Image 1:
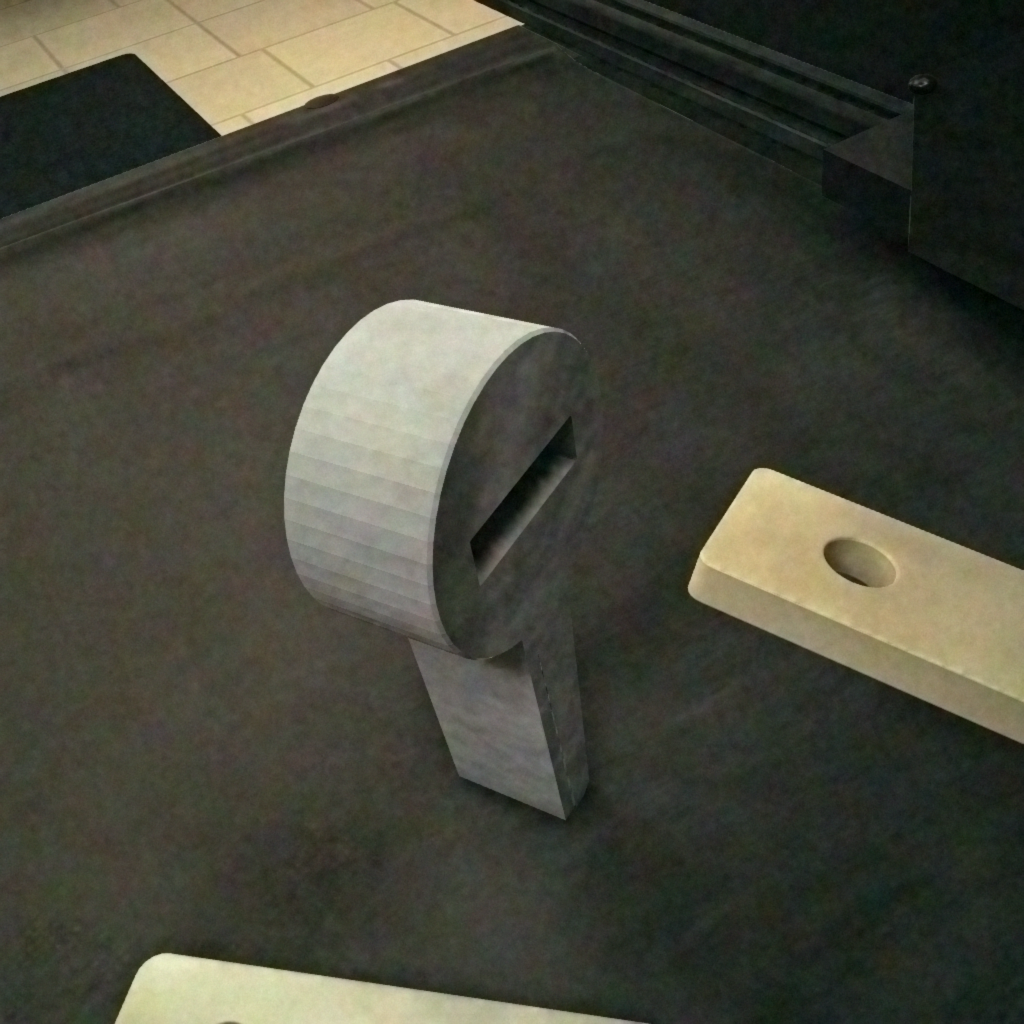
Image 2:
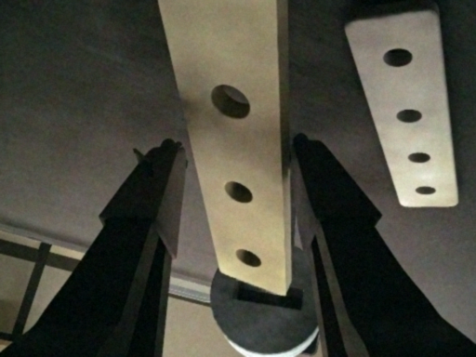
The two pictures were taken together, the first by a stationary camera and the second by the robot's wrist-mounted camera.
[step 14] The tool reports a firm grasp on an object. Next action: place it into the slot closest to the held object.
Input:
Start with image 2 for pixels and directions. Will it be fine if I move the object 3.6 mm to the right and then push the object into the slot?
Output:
Not yet. Swing the object's tail end 14.6 deg toward the bottom of the picture, pivoting on its leading end. Turn it 12.7 deg anticlockwise, as seen from its tail end. Then make that move, and slide it straight in.
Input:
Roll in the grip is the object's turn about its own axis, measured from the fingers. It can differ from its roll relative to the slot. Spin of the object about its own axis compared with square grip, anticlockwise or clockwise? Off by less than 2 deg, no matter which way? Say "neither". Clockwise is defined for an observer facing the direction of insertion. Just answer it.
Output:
Clockwise
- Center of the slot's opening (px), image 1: (527, 497)
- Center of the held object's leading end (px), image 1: (719, 525)
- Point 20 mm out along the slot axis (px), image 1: (650, 532)
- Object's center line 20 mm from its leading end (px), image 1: (858, 584)
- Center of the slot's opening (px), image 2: (267, 294)
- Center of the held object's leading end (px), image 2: (255, 278)
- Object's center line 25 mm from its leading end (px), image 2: (251, 242)
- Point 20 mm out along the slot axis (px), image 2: (266, 282)
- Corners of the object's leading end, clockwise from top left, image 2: (228, 260), (291, 282), (285, 297), (221, 274)
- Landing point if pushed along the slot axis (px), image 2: (259, 295)
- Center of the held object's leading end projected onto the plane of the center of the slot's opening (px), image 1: (537, 476)
